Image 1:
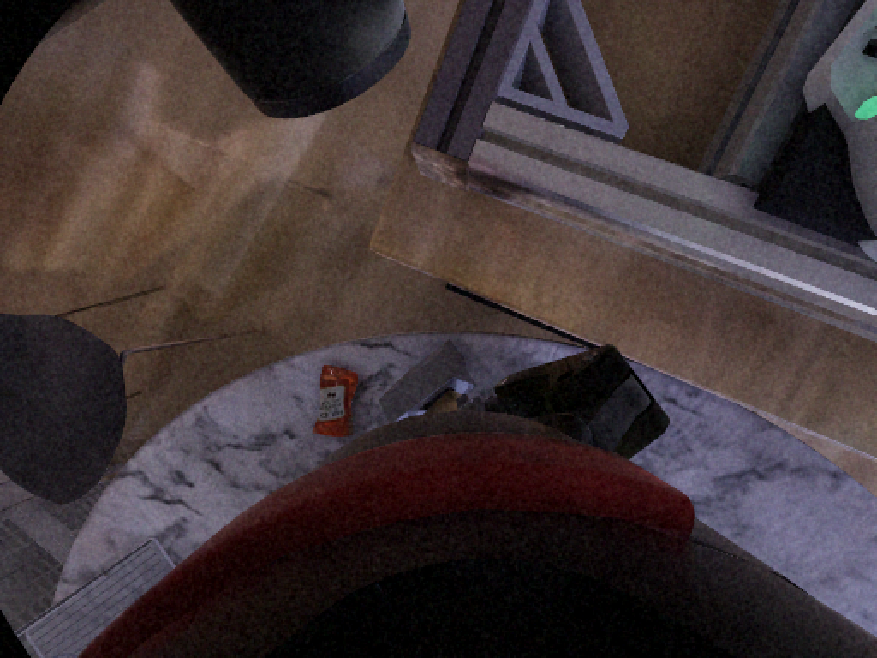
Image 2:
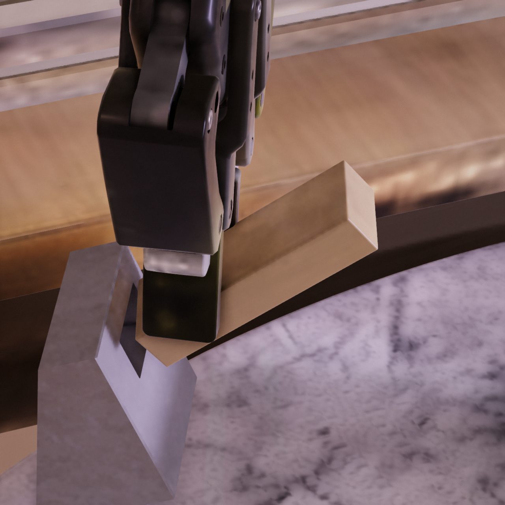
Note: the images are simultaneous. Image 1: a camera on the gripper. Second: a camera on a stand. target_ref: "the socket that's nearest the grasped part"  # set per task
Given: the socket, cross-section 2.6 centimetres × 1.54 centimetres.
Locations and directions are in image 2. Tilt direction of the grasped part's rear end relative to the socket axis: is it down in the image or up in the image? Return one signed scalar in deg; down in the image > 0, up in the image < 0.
-16
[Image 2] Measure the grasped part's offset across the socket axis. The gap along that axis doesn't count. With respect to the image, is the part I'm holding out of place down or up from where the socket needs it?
up
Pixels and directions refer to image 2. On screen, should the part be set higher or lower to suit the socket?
lower
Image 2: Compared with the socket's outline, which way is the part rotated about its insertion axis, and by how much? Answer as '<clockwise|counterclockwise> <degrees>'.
counterclockwise 5
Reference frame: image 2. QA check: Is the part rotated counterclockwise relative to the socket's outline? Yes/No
Yes
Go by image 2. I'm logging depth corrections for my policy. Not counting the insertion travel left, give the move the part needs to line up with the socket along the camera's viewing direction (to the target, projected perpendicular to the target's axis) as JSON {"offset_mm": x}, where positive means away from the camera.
{"offset_mm": -1.4}
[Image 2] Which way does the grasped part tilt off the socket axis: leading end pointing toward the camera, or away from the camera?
Away
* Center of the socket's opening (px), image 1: (436, 399)
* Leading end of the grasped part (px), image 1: (442, 404)
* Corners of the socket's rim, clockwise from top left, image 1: (416, 410), (448, 387), (455, 389), (426, 410)
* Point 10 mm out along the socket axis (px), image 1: (444, 412)
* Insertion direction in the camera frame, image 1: [-0.50, -0.75, 0.43]
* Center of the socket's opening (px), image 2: (136, 330)
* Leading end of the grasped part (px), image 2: (152, 323)
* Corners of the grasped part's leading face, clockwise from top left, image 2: (137, 279), (169, 308), (166, 368), (134, 339)
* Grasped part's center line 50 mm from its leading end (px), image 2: (288, 245)
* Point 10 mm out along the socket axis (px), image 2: (167, 323)
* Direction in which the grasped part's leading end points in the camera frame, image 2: [-0.79, 0.46, 0.41]
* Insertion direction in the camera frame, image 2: [-0.93, 0.20, 0.31]
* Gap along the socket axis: 4.7 mm
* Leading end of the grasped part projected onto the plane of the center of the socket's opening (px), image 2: (137, 326)
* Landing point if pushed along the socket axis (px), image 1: (438, 398)
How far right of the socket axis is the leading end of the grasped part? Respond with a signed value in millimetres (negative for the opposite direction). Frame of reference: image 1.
+1.6
